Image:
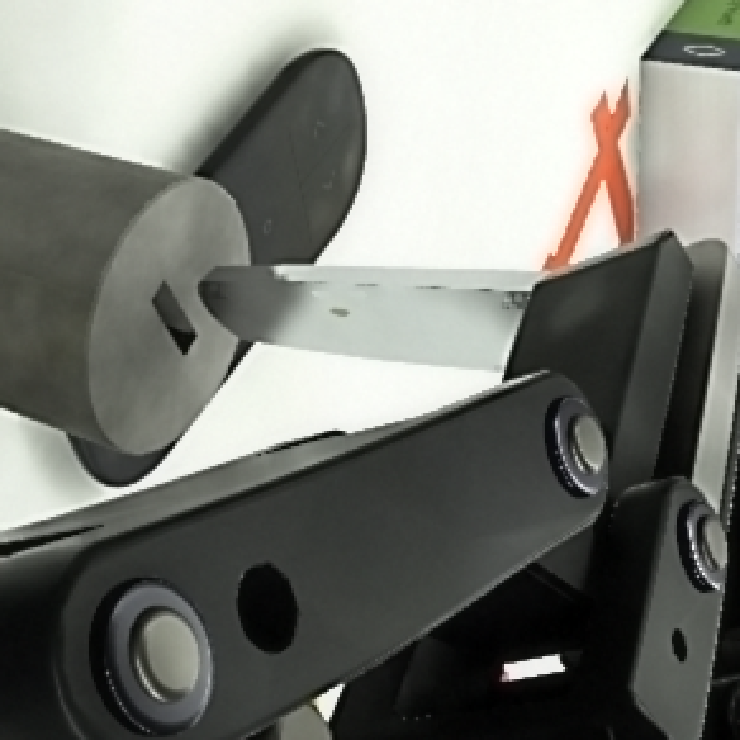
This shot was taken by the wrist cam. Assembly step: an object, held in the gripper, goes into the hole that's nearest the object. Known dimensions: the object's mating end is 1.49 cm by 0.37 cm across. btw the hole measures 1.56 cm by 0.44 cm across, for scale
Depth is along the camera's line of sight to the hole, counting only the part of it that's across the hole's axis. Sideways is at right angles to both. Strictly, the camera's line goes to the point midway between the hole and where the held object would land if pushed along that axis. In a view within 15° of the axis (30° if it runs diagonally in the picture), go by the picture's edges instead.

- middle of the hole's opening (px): [174, 318]
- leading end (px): [215, 302]
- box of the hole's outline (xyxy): [150, 278, 197, 357]
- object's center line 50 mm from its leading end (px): [431, 316]
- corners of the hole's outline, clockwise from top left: [164, 278], [197, 334], [184, 357], [150, 301]
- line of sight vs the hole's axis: 59°
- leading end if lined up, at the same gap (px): [195, 325]
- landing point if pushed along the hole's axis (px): [194, 296]
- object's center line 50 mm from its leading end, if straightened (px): [524, 381]
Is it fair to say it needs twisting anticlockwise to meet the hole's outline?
Yes
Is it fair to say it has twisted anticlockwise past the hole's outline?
No
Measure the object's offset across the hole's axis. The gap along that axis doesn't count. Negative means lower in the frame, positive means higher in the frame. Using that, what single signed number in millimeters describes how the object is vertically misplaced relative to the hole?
+4.1 mm
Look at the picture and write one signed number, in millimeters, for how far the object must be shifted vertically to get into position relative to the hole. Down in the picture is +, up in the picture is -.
+4.1 mm
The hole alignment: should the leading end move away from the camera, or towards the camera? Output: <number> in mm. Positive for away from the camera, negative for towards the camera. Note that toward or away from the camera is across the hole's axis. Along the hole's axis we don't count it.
-3.7
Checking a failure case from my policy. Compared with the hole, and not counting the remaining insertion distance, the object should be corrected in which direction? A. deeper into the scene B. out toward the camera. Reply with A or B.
B
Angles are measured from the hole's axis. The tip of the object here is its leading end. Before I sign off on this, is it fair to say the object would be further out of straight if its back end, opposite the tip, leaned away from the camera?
No
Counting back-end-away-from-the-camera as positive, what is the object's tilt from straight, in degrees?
-28 degrees
